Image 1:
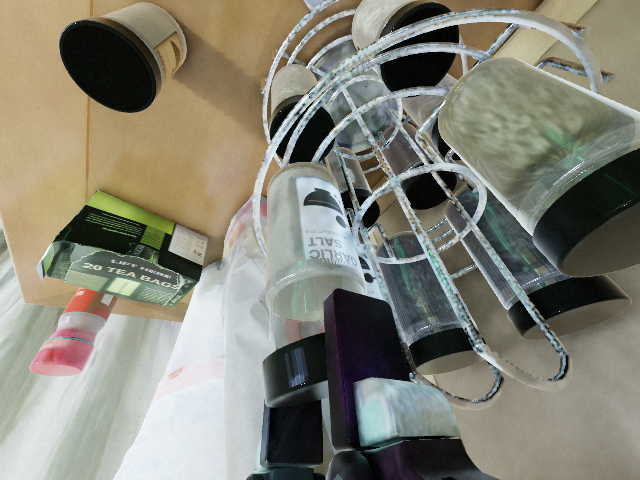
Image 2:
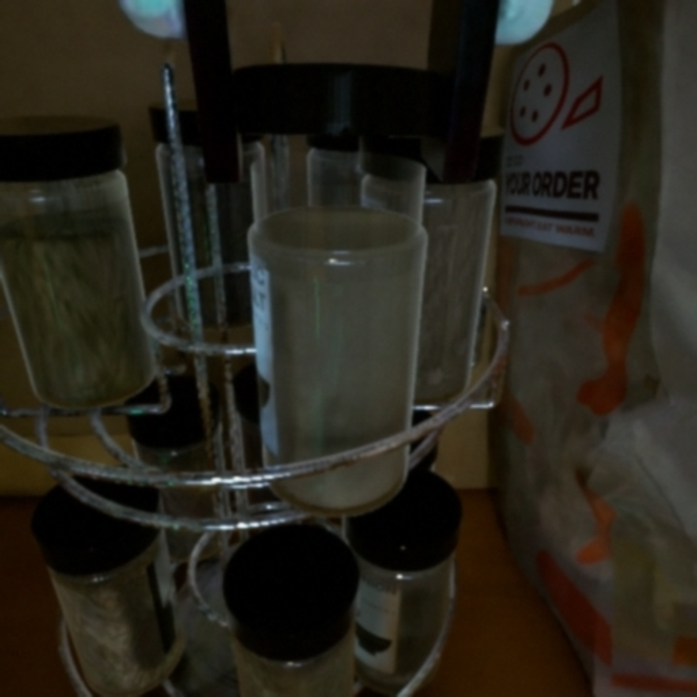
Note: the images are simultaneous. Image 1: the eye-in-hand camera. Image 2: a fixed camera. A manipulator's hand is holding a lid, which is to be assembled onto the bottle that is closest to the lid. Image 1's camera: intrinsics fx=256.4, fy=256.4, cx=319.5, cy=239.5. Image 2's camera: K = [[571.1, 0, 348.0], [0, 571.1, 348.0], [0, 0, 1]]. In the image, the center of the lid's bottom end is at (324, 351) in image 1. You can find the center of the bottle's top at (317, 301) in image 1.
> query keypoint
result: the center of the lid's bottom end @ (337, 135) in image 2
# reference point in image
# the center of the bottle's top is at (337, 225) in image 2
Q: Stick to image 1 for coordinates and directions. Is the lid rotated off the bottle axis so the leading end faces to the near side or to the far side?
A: near side
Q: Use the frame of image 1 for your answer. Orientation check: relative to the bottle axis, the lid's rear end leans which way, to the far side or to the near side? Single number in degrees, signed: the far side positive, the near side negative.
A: 5.0
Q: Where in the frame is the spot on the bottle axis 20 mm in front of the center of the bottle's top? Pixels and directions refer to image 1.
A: (323, 350)
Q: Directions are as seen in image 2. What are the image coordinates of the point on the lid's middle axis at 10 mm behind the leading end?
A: (337, 85)
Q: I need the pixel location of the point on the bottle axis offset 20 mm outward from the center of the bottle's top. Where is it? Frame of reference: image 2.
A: (338, 137)
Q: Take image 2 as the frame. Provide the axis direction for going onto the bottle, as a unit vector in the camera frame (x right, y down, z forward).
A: [-0.01, 0.88, 0.48]
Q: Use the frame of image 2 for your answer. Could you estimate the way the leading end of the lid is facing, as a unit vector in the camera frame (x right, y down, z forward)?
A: [-0.02, 0.93, 0.36]
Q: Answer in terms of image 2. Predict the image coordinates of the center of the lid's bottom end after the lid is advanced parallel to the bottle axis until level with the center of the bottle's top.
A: (336, 225)
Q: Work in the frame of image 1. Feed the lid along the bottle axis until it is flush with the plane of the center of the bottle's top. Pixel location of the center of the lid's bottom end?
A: (317, 301)
